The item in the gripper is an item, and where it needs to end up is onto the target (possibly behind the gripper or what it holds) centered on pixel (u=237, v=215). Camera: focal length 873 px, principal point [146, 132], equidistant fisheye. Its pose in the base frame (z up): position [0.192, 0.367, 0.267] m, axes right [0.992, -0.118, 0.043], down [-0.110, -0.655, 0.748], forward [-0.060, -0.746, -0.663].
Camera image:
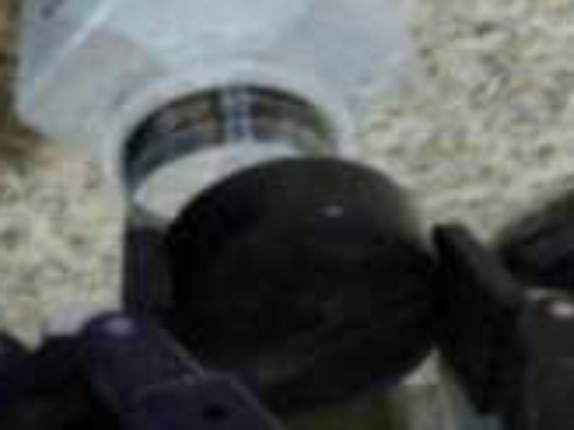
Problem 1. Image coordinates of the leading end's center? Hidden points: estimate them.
[293, 263]

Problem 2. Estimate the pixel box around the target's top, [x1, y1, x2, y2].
[117, 137, 353, 278]

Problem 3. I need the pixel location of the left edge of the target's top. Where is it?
[120, 233]

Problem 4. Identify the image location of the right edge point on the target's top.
[354, 197]

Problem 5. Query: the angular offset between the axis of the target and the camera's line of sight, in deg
54°

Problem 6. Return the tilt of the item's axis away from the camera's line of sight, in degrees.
45°

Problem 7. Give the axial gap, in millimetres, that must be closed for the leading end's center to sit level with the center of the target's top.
12 mm

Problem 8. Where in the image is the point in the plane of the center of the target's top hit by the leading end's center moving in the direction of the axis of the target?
[285, 213]

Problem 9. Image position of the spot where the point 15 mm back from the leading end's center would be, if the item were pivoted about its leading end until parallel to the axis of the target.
[304, 328]

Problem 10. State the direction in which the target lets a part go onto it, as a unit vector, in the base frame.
[0.00, 0.00, -1.00]

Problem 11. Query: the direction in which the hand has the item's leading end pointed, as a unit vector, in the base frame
[0.01, -0.23, -0.97]

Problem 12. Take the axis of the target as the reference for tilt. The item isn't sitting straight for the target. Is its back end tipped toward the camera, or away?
Toward

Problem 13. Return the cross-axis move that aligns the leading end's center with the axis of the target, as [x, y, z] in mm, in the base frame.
[-10.0, 1.2, 0.0]

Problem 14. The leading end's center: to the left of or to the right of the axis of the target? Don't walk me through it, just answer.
Right

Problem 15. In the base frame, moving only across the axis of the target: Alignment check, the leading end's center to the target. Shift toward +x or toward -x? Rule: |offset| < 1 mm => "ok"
-x
